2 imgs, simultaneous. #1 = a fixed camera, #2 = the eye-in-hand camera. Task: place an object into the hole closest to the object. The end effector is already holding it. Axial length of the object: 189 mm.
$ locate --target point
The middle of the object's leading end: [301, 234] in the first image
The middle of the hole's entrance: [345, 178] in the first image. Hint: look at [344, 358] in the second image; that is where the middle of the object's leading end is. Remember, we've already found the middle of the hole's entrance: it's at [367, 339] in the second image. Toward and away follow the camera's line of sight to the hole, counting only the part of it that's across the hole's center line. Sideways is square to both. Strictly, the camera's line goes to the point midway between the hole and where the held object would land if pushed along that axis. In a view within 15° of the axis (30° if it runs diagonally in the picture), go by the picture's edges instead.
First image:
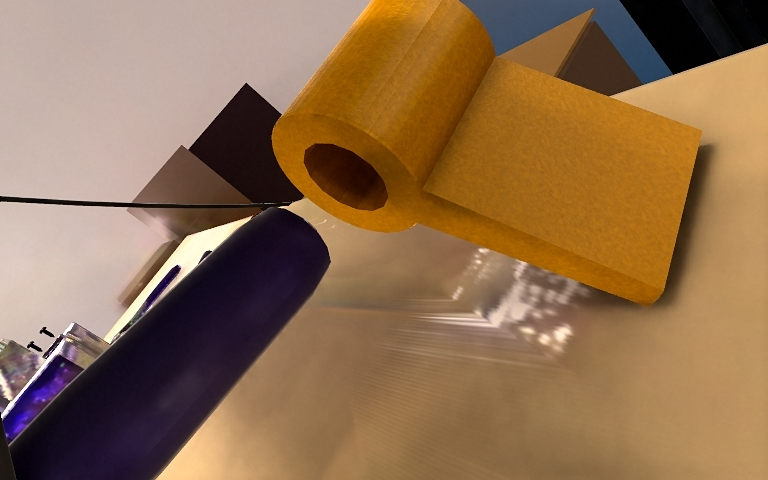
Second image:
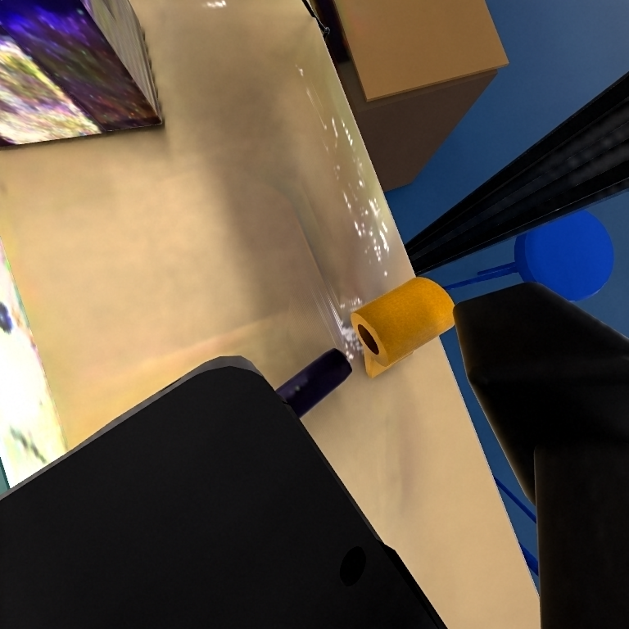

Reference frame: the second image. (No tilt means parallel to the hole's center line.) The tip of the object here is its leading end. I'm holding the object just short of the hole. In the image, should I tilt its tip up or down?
Down

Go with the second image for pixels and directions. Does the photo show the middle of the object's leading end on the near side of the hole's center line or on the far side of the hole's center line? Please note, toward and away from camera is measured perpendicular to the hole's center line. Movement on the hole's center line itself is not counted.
near side

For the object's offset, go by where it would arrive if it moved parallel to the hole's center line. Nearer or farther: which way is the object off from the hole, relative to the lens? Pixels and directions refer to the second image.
Nearer

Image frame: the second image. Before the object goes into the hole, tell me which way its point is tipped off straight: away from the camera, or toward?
Away
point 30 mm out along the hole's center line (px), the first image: [284, 272]
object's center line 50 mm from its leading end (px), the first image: [135, 411]
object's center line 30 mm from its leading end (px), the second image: [309, 385]
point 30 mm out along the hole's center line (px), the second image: [331, 360]
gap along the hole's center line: 20.9 mm
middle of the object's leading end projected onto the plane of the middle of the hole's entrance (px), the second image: [370, 342]
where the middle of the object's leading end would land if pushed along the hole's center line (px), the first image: [343, 170]

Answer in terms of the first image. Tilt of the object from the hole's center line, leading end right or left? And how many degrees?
right, 8 degrees

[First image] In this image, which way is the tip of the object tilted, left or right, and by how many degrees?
Right, 8 degrees
